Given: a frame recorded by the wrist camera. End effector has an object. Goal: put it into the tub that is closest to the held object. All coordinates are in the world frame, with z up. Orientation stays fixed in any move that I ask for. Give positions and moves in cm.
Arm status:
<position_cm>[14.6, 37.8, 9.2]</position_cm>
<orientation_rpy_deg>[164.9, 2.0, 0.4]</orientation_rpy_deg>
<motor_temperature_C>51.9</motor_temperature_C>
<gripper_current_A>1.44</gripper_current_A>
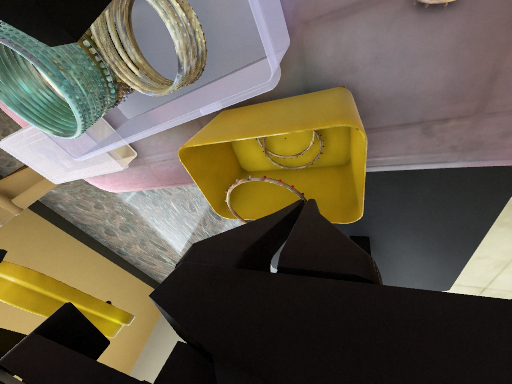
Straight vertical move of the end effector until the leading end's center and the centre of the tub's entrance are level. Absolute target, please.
[14.6, 37.8, 7.0]
